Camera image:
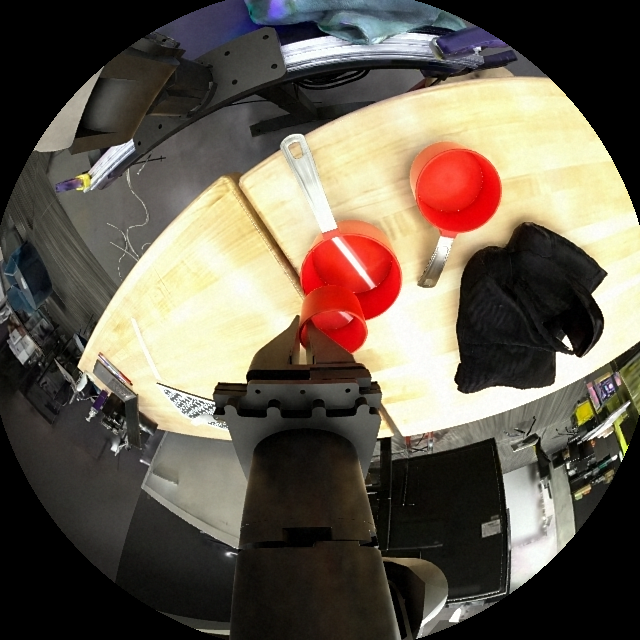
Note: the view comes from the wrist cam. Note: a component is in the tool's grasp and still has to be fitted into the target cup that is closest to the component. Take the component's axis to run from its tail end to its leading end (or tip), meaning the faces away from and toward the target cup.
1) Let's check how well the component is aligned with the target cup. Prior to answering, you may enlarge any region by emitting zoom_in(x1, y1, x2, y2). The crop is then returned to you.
zoom_in(210, 190, 430, 410)
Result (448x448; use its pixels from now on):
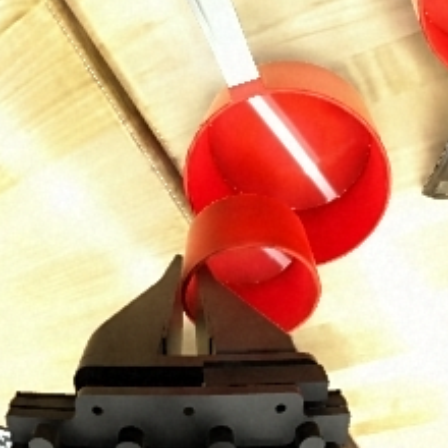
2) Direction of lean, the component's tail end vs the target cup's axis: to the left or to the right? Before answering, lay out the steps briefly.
Leading end at (245, 241)
30 mm back along its center line: (250, 289)
If it were straight, that would be at (237, 288)
The difference has a component of 13.0 px to the right
At about 2.63 px/mm, that's 13.0 / 2.63 = 4.9 mm
Its tail end leans asin(4.9 / 30) = 9° that way, so its leading end points to the left
Final answer: Right
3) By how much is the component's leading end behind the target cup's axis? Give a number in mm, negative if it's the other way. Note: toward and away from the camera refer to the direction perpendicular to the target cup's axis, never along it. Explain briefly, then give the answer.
Leading end at (245, 241), target cup at (287, 189)
Gap along the axis ≈ 9.1 mm
Pushed straight in, it lands at (247, 228)
Its miss has a component of 44.1 px away from the viewer
Scale that way ≈ 1.94 px/mm
Offset = 44.1 / 1.94 = 22.7 mm
Final answer: 22.7
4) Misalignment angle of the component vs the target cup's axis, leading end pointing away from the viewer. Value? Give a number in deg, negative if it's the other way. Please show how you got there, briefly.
Leading end at (245, 241)
30 mm back along its center line: (250, 289)
If it were straight, that would be at (237, 288)
The difference has a component of 0.0 px away from the viewer
At about 1.91 px/mm, that's 0.0 / 1.91 = 0.0 mm
Its tail end leans asin(0.0 / 30) = 0° that way
Final answer: 0
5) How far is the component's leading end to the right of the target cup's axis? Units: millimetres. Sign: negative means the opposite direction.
-14.9
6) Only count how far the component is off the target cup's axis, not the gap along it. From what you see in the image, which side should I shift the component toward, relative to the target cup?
The right
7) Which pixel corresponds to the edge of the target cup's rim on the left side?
(187, 178)
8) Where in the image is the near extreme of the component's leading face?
(249, 191)
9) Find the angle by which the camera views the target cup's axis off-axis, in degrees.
31 degrees
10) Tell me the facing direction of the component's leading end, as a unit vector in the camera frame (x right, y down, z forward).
[-0.03, -0.65, 0.76]
